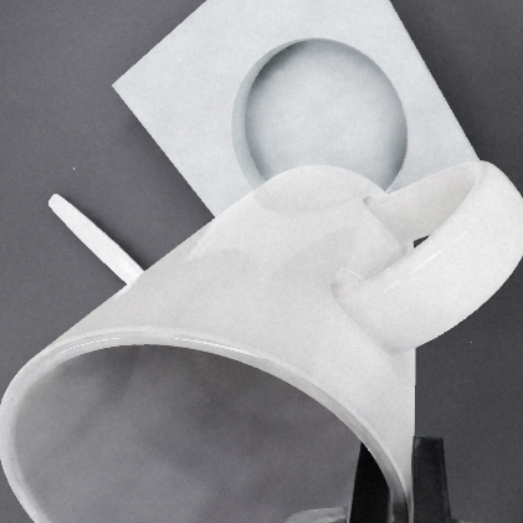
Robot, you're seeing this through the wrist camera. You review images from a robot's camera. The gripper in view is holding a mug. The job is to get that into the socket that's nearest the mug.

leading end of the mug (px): [326, 252]
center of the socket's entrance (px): [318, 138]
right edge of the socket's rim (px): [407, 139]
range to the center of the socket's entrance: 25.1 cm
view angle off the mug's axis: 27 degrees
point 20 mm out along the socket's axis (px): [310, 146]

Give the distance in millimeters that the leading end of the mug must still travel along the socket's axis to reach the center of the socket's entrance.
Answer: Can't tell exactly when looking along the axis: roughly 20 to 46 mm. A side view would help.
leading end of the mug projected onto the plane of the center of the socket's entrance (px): [338, 227]
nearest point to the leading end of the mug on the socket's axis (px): [303, 152]

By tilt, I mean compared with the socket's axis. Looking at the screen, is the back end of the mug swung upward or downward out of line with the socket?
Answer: downward

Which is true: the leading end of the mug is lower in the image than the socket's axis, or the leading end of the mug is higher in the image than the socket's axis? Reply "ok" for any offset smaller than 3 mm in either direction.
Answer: lower

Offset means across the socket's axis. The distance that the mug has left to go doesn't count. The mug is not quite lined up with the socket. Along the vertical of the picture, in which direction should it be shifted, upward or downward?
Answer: Upward

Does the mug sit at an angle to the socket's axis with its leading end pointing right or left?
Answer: right

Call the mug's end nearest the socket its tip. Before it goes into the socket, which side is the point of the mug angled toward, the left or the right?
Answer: It's angled toward the right.
